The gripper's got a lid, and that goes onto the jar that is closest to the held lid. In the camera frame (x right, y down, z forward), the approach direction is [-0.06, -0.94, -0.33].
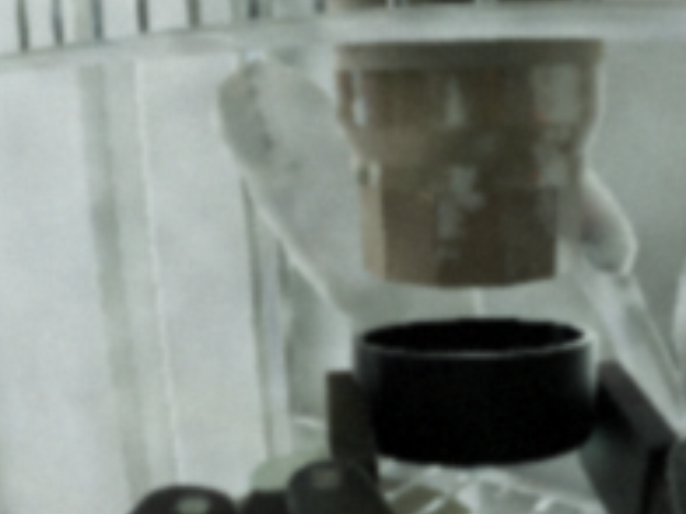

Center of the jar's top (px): (472,259)
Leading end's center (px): (473,334)
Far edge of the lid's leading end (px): (473,317)
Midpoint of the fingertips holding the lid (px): (467,410)
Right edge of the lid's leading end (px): (595,332)
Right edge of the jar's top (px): (580,258)
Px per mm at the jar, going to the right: 5.6
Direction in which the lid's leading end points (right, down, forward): [-0.04, -0.99, -0.15]
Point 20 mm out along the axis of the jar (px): (473,363)
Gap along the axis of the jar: 0.013 m
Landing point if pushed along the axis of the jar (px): (472,263)

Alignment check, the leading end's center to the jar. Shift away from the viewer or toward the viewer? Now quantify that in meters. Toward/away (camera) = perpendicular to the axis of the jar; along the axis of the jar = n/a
Unclear from this view: somewhere between 0.002 m toward and 0.009 m away. I'd look again from closer, or from another side.

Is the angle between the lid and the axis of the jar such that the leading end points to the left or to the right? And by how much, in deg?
0°

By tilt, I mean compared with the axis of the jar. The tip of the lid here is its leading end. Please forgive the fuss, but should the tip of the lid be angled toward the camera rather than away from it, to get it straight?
Yes

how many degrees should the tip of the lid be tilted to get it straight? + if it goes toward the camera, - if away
+11°
